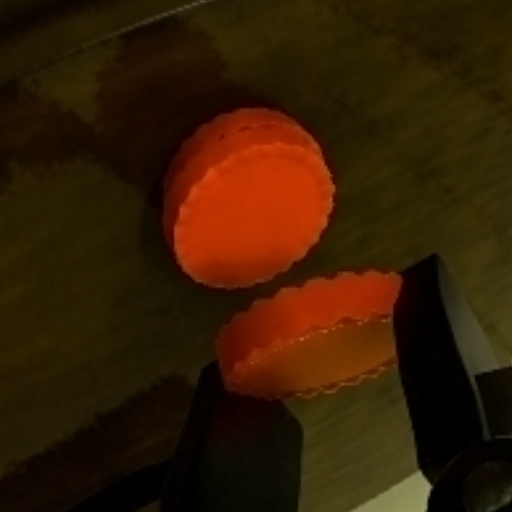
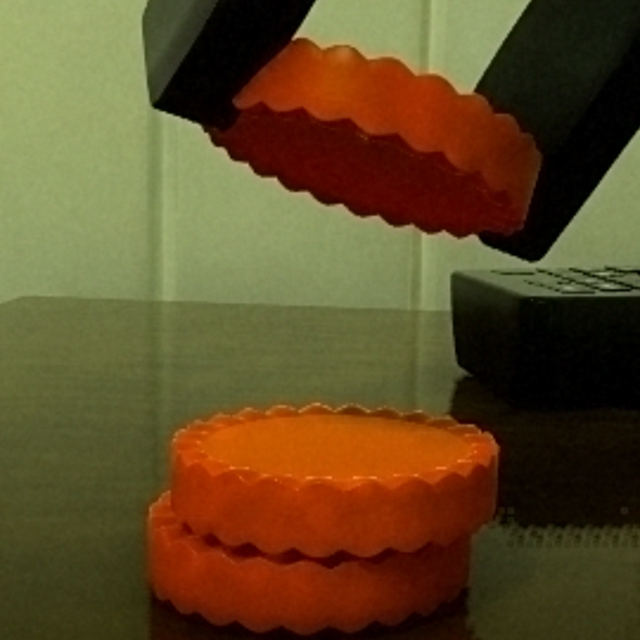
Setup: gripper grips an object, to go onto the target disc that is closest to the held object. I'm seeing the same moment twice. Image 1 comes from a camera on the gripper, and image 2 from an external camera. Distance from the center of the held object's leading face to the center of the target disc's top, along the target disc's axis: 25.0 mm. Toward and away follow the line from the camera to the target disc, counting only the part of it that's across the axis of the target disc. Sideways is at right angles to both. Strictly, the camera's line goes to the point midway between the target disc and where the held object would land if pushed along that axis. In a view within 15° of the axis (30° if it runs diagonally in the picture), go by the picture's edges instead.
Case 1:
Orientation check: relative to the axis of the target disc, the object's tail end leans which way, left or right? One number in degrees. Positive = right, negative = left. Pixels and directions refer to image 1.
-18

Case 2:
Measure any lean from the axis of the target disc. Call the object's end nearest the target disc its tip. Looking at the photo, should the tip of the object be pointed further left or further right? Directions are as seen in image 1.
It should be pointed further left.

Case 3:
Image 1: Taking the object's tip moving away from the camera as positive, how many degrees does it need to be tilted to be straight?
11°

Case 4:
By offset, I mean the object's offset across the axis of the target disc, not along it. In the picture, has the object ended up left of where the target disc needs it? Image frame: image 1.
Yes

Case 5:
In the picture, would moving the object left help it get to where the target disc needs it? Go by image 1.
No

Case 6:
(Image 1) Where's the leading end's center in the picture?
[318, 322]

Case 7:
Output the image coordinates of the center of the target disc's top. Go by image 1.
[258, 222]

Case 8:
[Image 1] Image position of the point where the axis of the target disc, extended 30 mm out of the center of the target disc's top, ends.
[344, 339]

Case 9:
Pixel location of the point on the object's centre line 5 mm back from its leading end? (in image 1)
[327, 352]

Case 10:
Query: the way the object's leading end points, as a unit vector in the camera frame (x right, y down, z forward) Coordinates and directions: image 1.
[-0.26, -0.81, 0.52]

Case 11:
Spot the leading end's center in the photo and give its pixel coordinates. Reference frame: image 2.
[363, 182]

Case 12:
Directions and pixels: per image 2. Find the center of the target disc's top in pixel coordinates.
[338, 437]

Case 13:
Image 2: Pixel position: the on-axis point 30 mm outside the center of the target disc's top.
[346, 128]

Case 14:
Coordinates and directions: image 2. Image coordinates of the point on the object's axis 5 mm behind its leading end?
[378, 134]

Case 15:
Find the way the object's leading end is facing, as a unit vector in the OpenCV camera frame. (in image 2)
[-0.27, 0.95, -0.14]

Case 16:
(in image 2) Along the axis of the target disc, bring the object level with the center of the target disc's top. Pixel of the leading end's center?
[355, 436]

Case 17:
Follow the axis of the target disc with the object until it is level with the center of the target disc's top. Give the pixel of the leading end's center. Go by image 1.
[250, 227]
